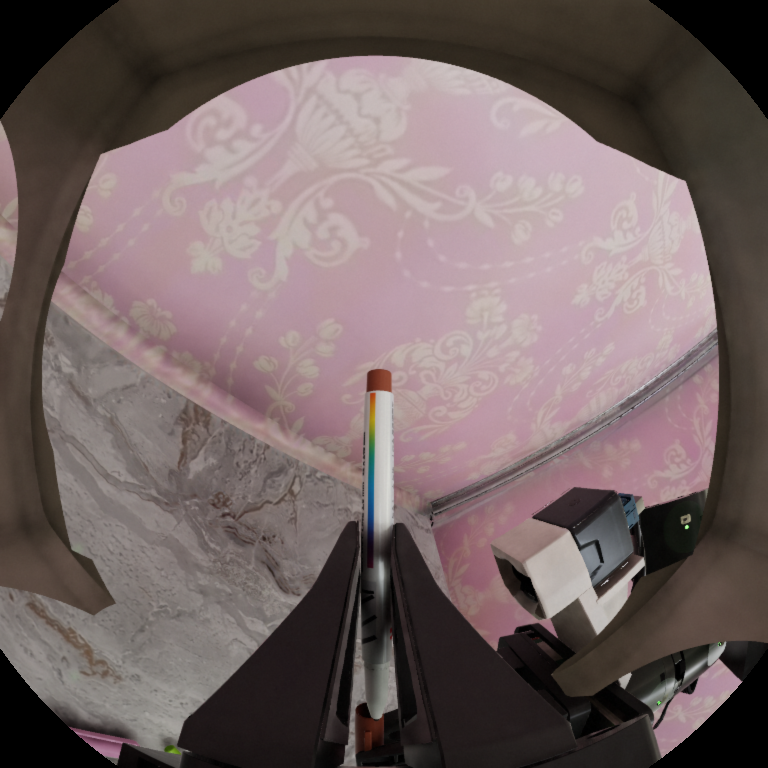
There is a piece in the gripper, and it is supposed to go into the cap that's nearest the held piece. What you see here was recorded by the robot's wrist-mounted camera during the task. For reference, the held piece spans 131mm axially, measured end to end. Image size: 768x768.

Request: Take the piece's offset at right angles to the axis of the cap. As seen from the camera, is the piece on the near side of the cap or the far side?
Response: near

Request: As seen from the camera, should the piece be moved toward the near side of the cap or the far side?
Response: far

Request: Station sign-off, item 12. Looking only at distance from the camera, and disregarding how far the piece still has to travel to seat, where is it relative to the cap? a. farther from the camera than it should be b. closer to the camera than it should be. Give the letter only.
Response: b

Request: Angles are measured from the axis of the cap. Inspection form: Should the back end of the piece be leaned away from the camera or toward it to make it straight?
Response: The back end should be leaned 6° toward the camera.

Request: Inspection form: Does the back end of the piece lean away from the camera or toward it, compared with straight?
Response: The back end leans 6° away from the camera.

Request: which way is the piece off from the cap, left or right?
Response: right
